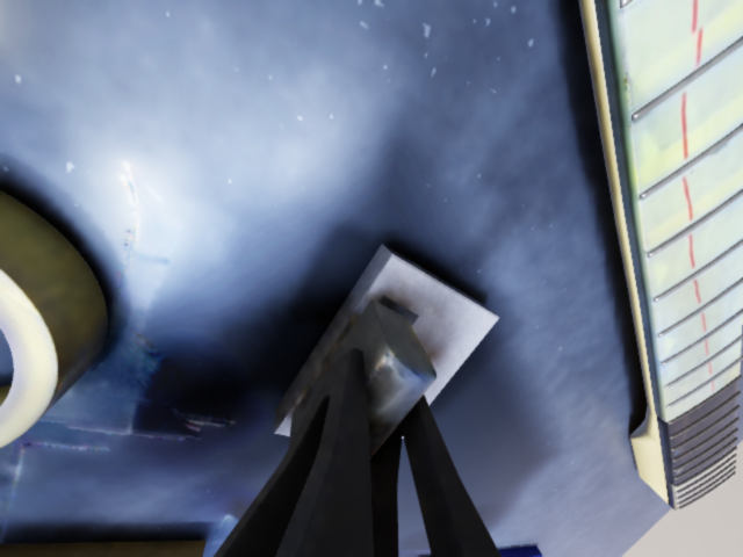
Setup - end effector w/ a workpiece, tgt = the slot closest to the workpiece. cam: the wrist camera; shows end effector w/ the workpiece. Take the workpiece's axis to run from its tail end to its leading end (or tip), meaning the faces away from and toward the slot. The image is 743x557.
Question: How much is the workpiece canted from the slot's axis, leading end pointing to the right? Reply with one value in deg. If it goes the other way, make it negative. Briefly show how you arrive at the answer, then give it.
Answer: Leading end at x=349, y=368
10 mm back along its center line: x=352, y=386
If it were straight, that would be at x=353, y=386
The difference has a component of 2.0 px to the left
At about 2.67 px/mm, that's 2.0 / 2.67 = 0.7 mm
Its tail end leans asin(0.7 / 10) = 4° that way, so its leading end points to the right
=> 4
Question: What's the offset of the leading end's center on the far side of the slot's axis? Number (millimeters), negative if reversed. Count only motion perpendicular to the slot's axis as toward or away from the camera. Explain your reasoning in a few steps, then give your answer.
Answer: Leading end at x=349, y=368, slot at x=361, y=365
Gap along the axis ≈ 3.2 mm
Pushed straight in, it lands at x=348, y=363
Its miss has a component of 5.9 px nearer to the camera
Scale that way ≈ 1.83 px/mm
Offset = 5.9 / 1.83 = 3.2 mm
=> -3.2
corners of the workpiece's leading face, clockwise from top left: x=371, y=298, x=412, y=319, x=332, y=425, x=291, y=413
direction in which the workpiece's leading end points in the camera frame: [-0.17, -0.41, 0.90]
